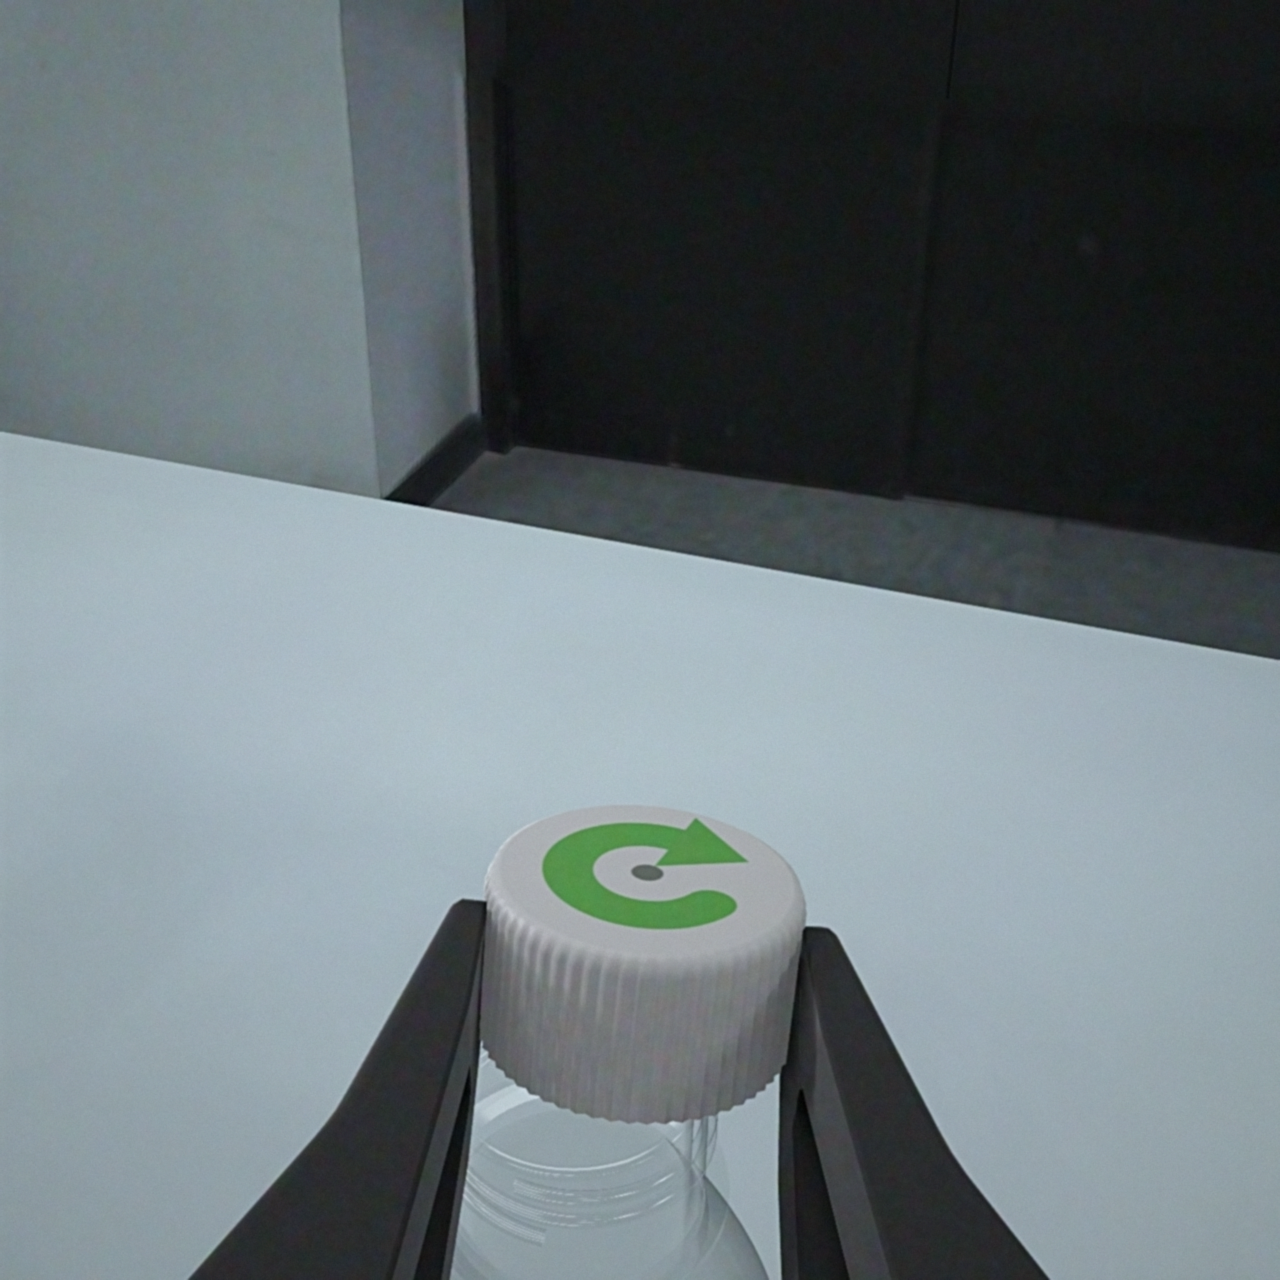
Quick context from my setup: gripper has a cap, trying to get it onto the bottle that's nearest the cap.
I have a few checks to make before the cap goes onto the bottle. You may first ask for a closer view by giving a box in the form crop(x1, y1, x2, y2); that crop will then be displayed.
crop(290, 590, 980, 1280)
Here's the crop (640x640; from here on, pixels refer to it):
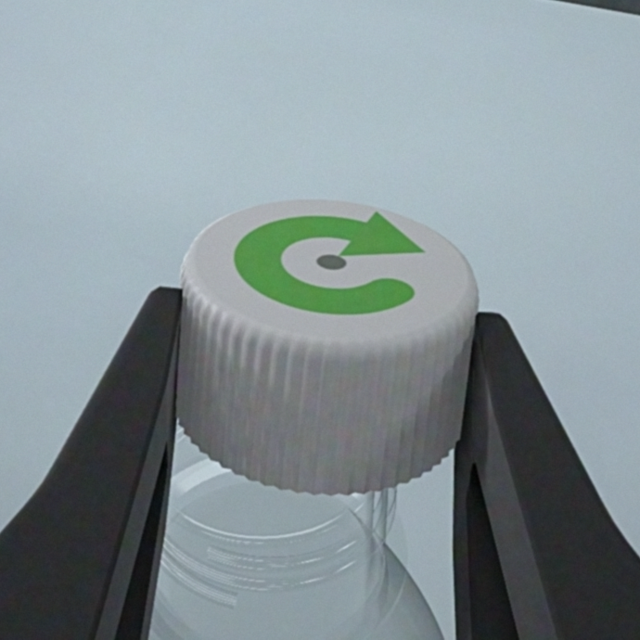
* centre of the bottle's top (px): (264, 444)
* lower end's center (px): (318, 399)
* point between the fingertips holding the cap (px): (324, 335)
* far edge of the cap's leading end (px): (314, 320)
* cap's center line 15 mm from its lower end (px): (330, 278)
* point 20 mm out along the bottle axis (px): (262, 301)
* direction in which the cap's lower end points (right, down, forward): [-0.08, 0.93, 0.35]
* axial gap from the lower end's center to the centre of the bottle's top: 5 mm
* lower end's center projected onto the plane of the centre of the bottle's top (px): (317, 433)
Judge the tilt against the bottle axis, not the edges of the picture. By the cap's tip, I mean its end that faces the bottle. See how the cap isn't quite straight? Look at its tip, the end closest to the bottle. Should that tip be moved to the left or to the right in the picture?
Right
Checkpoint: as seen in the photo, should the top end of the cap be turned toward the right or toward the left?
left
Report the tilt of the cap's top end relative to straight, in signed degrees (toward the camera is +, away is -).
-9.1°
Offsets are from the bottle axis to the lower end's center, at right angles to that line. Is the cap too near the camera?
No
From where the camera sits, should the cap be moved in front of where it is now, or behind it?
in front
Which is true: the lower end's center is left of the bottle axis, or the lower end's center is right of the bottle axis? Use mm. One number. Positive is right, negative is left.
+6
